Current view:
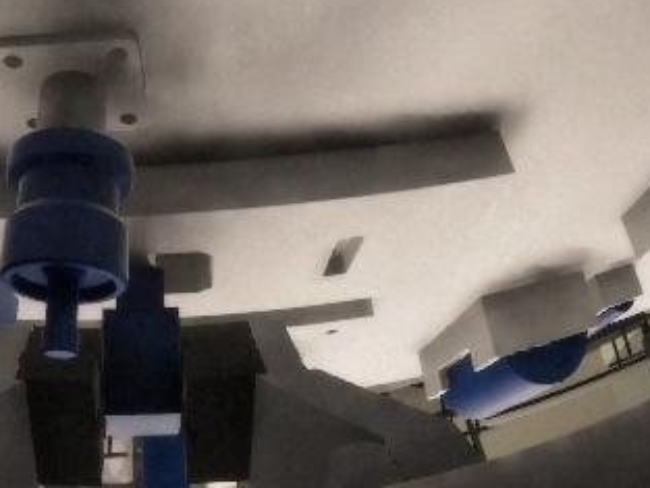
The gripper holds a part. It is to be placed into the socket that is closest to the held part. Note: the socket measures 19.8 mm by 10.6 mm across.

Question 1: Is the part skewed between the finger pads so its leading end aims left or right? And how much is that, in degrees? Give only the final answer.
0°
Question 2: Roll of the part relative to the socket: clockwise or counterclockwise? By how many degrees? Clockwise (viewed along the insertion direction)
5° clockwise
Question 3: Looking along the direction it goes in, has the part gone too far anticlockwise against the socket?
No
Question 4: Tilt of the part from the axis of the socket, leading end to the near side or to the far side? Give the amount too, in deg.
2° to the far side
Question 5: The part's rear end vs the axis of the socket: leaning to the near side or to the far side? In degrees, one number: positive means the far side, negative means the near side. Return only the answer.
-2
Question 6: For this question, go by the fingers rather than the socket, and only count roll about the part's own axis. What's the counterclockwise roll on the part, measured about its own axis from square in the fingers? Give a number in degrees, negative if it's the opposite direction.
-1
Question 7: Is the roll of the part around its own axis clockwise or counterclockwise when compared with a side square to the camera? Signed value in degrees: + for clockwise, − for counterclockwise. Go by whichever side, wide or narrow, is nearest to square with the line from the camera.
0
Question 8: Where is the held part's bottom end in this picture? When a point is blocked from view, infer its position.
[140, 283]
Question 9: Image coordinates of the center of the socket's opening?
[182, 275]
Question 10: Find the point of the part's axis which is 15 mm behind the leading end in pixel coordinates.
[141, 365]
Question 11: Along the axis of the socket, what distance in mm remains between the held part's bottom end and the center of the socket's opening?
2.0 mm
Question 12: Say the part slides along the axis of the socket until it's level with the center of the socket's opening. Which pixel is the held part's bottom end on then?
[139, 273]
